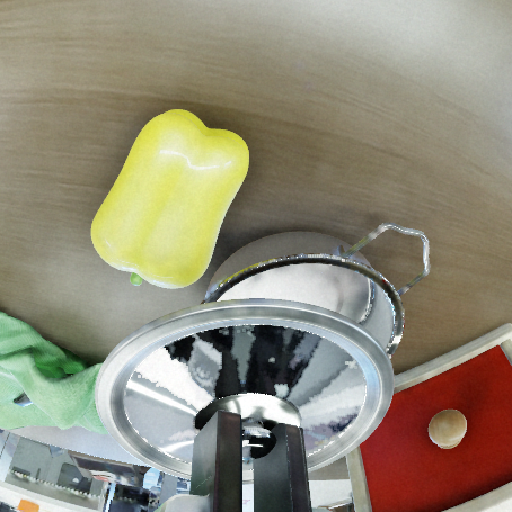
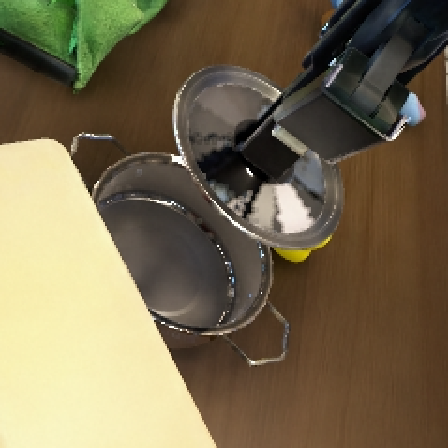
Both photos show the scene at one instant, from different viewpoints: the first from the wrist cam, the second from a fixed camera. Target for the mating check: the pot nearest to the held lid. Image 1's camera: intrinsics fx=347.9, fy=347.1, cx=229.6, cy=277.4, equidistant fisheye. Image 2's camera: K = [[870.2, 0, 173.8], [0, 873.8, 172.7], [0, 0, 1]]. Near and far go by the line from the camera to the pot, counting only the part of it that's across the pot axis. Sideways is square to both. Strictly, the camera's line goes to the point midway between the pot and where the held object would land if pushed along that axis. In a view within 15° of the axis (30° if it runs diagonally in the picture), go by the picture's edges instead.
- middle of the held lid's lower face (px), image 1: [246, 416]
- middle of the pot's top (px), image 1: [299, 348]
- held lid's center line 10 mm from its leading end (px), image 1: [248, 441]
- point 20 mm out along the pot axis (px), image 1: [304, 384]
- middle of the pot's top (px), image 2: [184, 238]
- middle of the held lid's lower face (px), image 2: [259, 156]
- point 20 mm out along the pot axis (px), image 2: [205, 216]
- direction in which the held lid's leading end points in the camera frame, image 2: [-0.54, 0.48, 0.69]
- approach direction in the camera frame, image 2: [-0.46, 0.55, 0.70]
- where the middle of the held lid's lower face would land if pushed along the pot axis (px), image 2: [212, 205]
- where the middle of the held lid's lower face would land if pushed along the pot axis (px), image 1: [245, 323]
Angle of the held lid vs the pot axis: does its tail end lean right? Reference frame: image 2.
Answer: yes
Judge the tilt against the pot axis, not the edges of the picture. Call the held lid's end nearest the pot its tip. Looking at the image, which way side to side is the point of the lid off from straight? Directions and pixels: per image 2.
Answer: Left
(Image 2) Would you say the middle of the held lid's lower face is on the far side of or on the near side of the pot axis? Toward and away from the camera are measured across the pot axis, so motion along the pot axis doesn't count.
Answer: far side
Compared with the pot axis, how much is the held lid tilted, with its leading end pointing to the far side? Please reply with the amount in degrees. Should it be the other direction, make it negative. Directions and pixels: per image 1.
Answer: +5
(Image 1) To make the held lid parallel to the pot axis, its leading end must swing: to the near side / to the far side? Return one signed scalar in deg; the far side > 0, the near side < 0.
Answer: -5
